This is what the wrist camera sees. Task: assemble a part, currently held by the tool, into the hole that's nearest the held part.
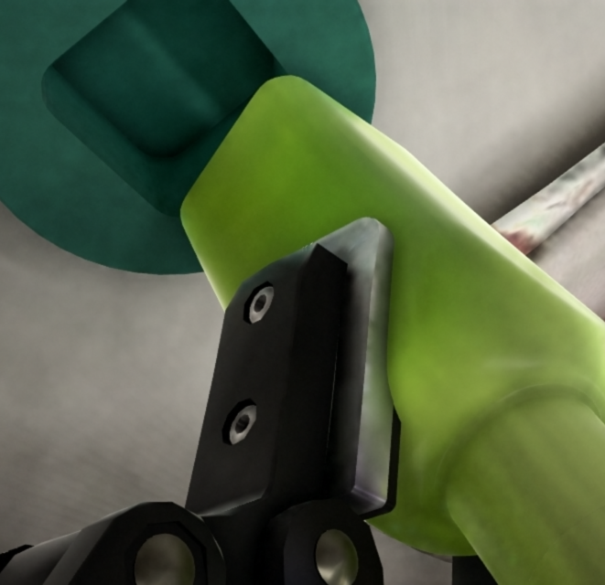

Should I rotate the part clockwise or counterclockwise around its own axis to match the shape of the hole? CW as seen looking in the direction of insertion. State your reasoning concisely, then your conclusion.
Across its leading end, its midline runs from (251, 267) to (357, 114)
Matched to the hole, that would run from (232, 253) to (374, 130)
So it's rolled about 16° counterclockwise
Answer: Clockwise
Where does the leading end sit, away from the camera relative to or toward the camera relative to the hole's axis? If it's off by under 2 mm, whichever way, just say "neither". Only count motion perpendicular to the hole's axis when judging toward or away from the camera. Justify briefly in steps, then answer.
Leading end at (303, 192), hole at (183, 101)
Gap along the axis ≈ 12.1 mm
Pushed straight in, it lands at (288, 166)
Its miss has a component of 103.0 px away from the camera
Scale that way ≈ 4.73 px/mm
Offset = 103.0 / 4.73 = 21.8 mm
Answer: Away
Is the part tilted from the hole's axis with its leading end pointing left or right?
Left
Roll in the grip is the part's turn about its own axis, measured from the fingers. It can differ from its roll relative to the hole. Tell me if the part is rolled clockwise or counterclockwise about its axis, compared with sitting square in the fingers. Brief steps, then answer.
Across its leading end, its midline runs from (251, 267) to (357, 114)
Square in the fingers, that would run from (245, 263) to (362, 118)
So it's rolled about 4° counterclockwise
Answer: Counterclockwise
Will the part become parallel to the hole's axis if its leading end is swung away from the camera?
No
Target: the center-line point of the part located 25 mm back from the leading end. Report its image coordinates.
(344, 246)
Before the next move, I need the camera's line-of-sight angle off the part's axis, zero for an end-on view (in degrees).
28 degrees
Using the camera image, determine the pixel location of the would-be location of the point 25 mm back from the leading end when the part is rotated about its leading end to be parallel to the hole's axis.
(339, 255)
